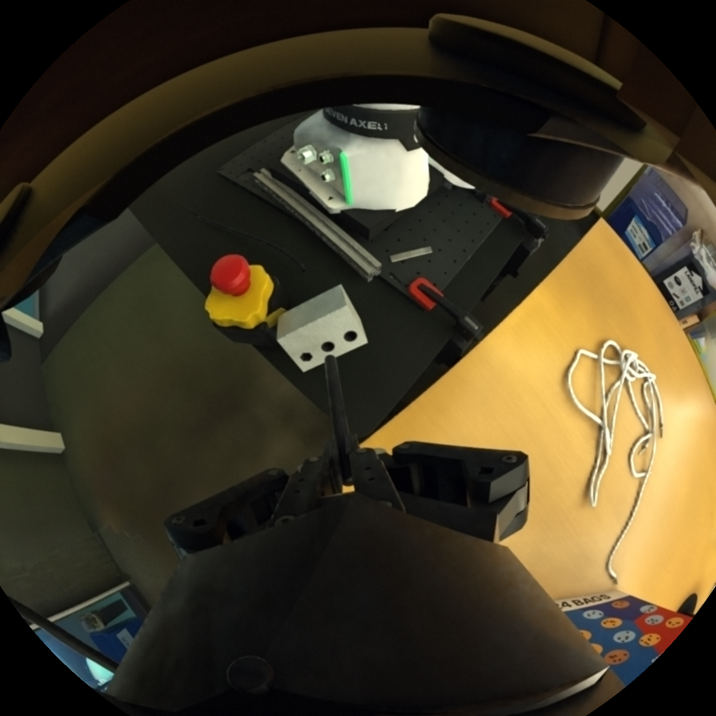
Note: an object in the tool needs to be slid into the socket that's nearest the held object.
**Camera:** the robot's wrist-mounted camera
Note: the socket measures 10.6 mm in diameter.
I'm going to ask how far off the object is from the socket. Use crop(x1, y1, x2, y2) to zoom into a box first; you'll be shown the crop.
crop(280, 310, 380, 410)
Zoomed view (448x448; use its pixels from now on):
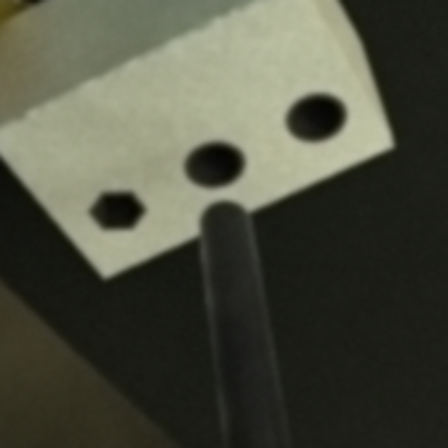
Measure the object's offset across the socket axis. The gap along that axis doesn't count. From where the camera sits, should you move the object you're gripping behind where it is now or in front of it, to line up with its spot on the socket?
Behind
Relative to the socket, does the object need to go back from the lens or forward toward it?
Back from the lens, 4 mm.
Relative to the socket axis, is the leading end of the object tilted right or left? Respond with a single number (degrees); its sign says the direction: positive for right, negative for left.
+1
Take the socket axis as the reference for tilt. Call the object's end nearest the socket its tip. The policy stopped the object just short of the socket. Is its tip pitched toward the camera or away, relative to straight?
Its tip is pitched away from the camera.
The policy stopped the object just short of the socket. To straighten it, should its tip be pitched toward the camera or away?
Its tip should be pitched toward the camera.
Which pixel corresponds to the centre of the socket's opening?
[215, 165]
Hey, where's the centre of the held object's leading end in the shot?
[223, 215]
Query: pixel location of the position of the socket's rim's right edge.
[240, 161]
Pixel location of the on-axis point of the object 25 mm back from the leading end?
[235, 295]
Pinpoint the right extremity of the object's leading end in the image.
[247, 211]
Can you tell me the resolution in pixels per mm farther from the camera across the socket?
3.7
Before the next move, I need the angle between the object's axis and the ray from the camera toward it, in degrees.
35
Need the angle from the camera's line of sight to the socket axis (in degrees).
40
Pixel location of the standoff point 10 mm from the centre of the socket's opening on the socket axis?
[220, 196]
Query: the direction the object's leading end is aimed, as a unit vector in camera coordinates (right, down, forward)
[-0.16, -0.57, 0.81]
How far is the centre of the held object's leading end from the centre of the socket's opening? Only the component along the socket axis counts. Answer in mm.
20 mm
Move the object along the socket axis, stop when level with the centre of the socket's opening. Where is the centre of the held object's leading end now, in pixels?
[213, 151]
